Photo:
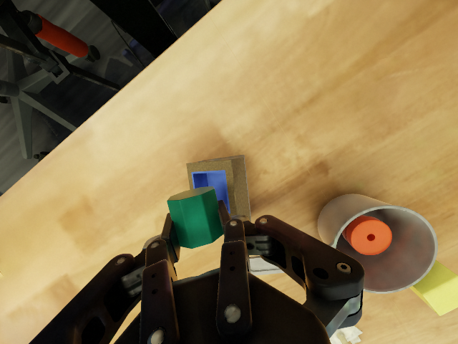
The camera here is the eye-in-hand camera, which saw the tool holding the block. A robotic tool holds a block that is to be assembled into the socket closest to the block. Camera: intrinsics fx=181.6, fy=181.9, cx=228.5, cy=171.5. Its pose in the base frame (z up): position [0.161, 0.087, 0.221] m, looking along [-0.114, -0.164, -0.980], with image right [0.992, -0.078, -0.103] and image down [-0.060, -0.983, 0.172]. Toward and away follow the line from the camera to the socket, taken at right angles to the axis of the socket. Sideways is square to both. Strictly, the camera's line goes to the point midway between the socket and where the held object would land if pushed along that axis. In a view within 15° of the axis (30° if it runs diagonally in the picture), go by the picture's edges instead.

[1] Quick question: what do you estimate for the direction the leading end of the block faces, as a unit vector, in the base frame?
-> [0.50, 0.03, -0.87]

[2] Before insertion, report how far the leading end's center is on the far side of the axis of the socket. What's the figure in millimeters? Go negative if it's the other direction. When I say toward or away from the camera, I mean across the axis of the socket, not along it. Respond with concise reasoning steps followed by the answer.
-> Leading end at [211, 206], socket at [209, 191]
Gap along the axis ≈ 15.9 mm
Pushed straight in, it lands at [221, 201]
Its miss has a component of 6.6 px to the near side
Scale that way ≈ 0.78 px/mm
Offset = 6.6 / 0.78 = 8.5 mm
Final answer: -8.5

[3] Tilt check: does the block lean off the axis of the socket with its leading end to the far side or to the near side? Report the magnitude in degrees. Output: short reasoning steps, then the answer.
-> Leading end at [211, 206]
30 mm back along its center line: [186, 220]
If it were straight, that would be at [188, 218]
The difference has a component of 2.5 px to the far side
At about 0.88 px/mm, that's 2.5 / 0.88 = 2.8 mm
Its rear end leans asin(2.8 / 30) = 5° that way, so its leading end points to the near side
Final answer: near side, 5°

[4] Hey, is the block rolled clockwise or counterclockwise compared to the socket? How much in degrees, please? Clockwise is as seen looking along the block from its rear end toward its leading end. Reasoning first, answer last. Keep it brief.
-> Across its leading end, its midline runs from [206, 186] to [216, 225]
Matched to the socket, that would run from [208, 186] to [214, 225]
So it's rolled about 5° counterclockwise
Final answer: counterclockwise, 5°

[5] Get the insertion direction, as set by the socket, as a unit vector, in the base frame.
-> [0.42, -0.03, -0.91]

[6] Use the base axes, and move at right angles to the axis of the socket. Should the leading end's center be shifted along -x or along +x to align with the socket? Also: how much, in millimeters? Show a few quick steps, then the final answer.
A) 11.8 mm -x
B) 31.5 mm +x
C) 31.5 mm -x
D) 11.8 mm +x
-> Move toward the bottom of the picture ≈ -13.1 mm, along [0.37, -0.91, 0.20]
Move to the far side ≈ 8.4 mm, along [-0.83, -0.42, -0.37]
x: -13.1 × 0.37 + 8.4 × -0.83 = -11.8 mm
Final answer: A

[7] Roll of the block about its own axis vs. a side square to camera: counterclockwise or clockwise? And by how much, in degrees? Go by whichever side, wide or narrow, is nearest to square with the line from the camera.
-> clockwise, 20°

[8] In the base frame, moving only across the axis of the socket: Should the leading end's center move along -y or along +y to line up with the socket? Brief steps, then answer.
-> Move toward the bottom of the picture ≈ -13.1 mm, along [0.37, -0.91, 0.20]
Move to the far side ≈ 8.4 mm, along [-0.83, -0.42, -0.37]
y: -13.1 × -0.91 + 8.4 × -0.42 = 8.4 mm
Final answer: +y

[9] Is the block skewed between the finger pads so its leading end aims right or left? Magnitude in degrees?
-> right, 45°

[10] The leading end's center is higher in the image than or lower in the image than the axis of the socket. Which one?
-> lower

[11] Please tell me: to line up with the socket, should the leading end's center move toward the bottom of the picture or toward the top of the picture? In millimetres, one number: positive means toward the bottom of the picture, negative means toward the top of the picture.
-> -13.1

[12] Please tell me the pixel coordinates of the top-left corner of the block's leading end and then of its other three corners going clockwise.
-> [199, 187], [214, 185], [223, 226], [209, 225]

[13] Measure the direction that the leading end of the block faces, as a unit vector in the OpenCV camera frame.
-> [0.58, -0.21, 0.79]

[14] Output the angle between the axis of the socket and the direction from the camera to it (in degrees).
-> 40°
